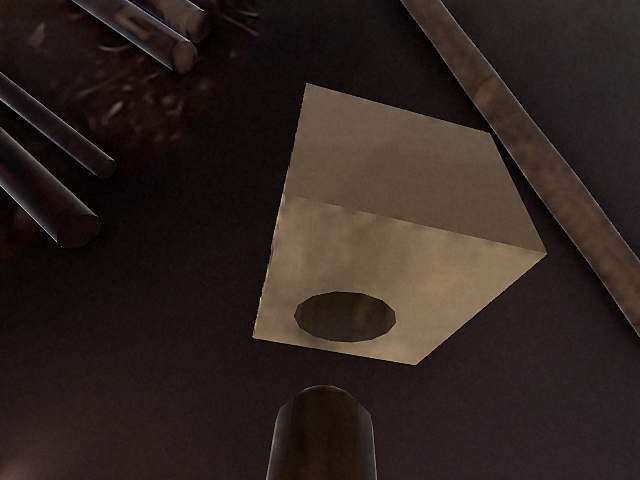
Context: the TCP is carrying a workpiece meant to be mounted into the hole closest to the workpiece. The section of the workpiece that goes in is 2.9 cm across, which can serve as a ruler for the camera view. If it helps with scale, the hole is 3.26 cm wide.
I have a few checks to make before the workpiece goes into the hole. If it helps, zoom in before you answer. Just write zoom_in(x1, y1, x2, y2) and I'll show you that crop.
zoom_in(160, 190, 420, 450)
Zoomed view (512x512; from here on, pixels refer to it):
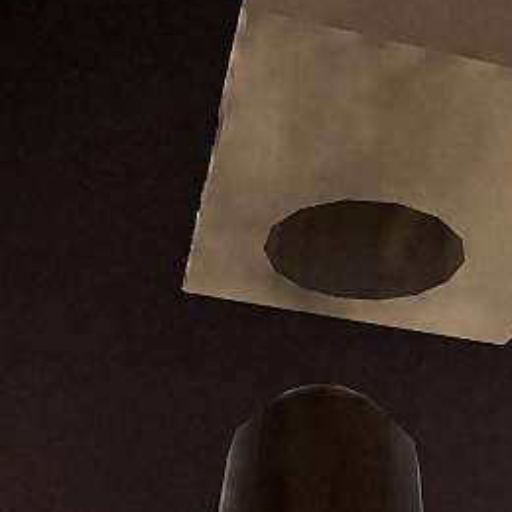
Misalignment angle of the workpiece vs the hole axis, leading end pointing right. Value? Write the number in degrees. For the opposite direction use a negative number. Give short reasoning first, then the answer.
Leading end at [324, 427]
10 mm back along its center line: [322, 488]
If it were straight, that would be at [321, 498]
The difference has a component of 1.0 px right
At about 6.78 px/mm, that's 1.0 / 6.78 = 0.1 mm
Its back end leans asin(0.1 / 10) = 1° that way, so its leading end points left
So: -1
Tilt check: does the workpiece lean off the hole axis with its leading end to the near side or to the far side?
far side
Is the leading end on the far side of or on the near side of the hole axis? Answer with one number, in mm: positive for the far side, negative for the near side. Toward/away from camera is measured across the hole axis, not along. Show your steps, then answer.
Leading end at [324, 427], hole at [363, 255]
Gap along the axis ≈ 21.8 mm
Pushed straight in, it lands at [331, 298]
Its miss has a component of 44.8 px to the far side
Scale that way ≈ 2.76 px/mm
Offset = 44.8 / 2.76 = 16.2 mm
So: 16.2
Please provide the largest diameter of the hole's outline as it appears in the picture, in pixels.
201 px
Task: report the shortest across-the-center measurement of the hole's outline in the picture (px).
99 px
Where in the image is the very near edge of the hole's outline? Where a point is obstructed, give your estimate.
[367, 199]
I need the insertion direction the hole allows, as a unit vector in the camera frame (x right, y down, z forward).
[0.06, -0.74, 0.66]
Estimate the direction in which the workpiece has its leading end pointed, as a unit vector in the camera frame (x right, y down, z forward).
[0.05, -0.46, 0.89]
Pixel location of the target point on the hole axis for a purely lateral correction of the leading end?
[360, 394]
